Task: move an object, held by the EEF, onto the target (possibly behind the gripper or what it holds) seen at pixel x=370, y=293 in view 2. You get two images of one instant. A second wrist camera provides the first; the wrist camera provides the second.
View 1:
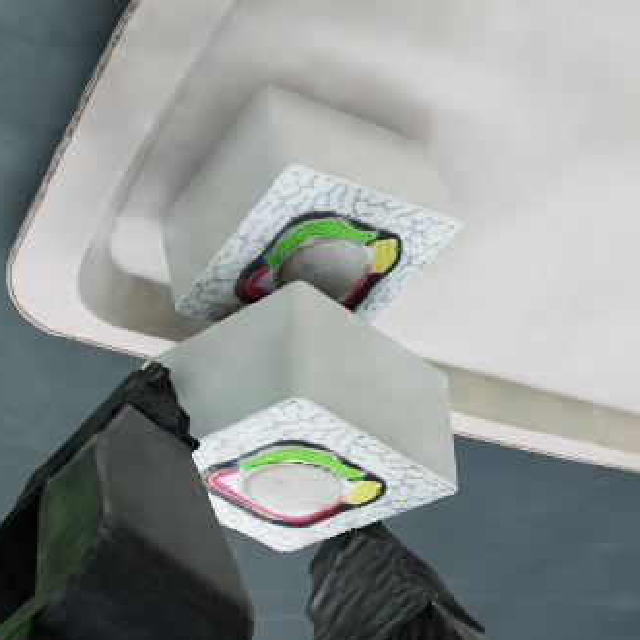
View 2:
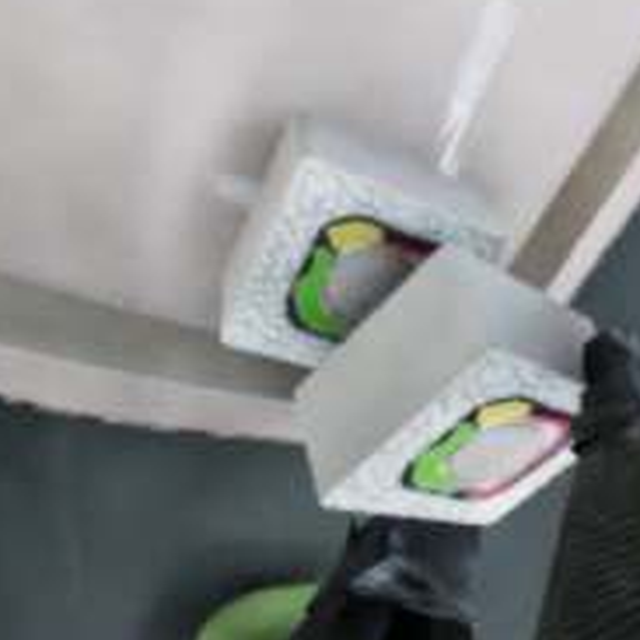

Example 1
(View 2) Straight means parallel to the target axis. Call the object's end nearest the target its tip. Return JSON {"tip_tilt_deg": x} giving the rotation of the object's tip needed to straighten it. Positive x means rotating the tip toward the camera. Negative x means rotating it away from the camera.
{"tip_tilt_deg": -14}

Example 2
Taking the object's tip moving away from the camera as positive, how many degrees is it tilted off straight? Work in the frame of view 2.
-14°

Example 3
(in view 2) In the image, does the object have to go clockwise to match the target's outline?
No.

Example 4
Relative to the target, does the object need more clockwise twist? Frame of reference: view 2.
No.

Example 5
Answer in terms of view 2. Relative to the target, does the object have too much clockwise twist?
Yes.

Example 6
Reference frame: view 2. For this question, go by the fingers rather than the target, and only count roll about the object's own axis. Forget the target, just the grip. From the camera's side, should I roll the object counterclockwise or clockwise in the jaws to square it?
counterclockwise

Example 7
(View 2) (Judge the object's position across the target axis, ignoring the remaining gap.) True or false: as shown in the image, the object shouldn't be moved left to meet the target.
False

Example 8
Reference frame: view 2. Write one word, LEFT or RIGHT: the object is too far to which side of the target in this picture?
RIGHT

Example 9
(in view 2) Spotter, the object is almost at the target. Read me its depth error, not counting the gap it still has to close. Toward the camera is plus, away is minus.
-8.0 mm

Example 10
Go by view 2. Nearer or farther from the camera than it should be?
farther

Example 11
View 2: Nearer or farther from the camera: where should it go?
nearer

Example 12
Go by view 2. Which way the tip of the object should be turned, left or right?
It should be turned to the right.

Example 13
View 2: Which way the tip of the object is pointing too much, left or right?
It points too much to the left.
